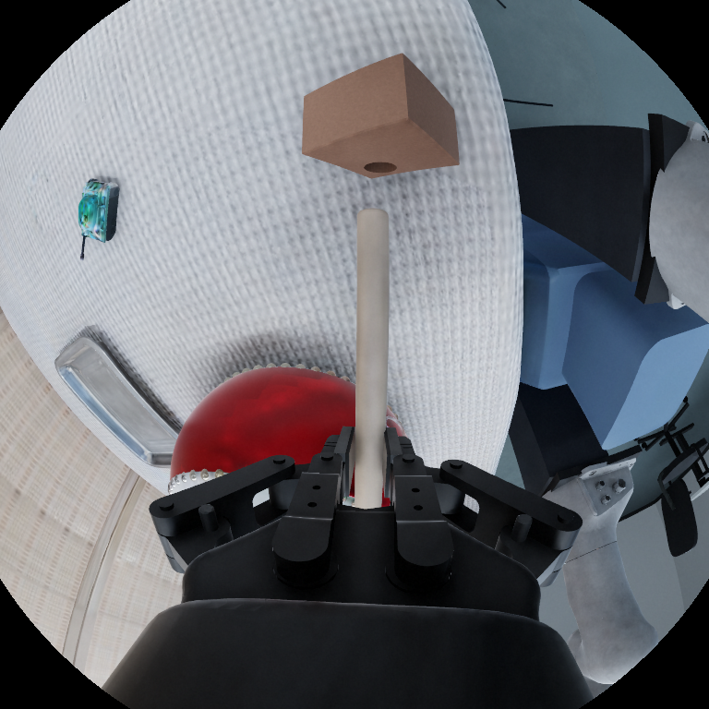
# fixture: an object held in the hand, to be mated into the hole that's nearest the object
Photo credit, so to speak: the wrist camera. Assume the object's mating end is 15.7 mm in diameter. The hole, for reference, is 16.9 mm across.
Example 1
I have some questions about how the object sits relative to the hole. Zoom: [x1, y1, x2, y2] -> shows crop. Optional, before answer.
[290, 110, 490, 310]
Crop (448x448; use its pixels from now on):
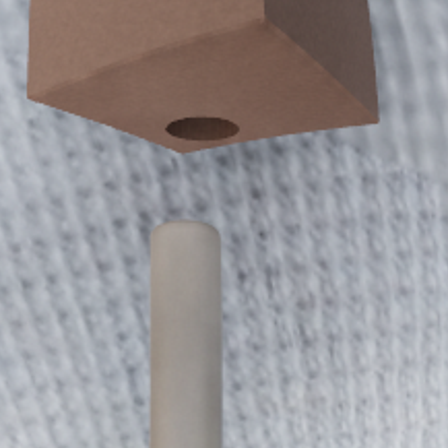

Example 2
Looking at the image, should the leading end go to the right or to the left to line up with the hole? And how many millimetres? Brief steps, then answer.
Leading end at (185,228), hole at (202,129)
Gap along the axis ≈ 25.3 mm
Pushed straight in, it lands at (183,123)
Its miss has a component of 19.0 px to the left
Scale that way ≈ 4.44 px/mm
Offset = 19.0 / 4.44 = 4.3 mm
=> Right, 4.3 mm

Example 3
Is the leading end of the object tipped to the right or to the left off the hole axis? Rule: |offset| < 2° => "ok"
ok

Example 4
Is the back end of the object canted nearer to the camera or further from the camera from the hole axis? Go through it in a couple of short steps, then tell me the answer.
If it were straight, the object would be seen about 78° from end-on
It's seen about 70° from end-on
Its back end leans 78 - 70 = 8° nearer to the camera, so its leading end points further from the camera
=> Nearer

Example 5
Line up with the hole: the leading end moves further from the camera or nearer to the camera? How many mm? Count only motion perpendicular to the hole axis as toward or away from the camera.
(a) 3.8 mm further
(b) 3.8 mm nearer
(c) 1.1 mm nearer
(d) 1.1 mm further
a

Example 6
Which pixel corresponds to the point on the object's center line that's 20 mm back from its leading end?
(185,314)

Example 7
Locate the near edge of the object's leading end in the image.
(184,216)

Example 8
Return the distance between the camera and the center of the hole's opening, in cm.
15.8 cm

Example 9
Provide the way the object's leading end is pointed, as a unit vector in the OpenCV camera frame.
[0.00, -0.99, -0.14]

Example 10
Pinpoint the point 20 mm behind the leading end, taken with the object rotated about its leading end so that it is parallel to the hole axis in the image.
(186,315)
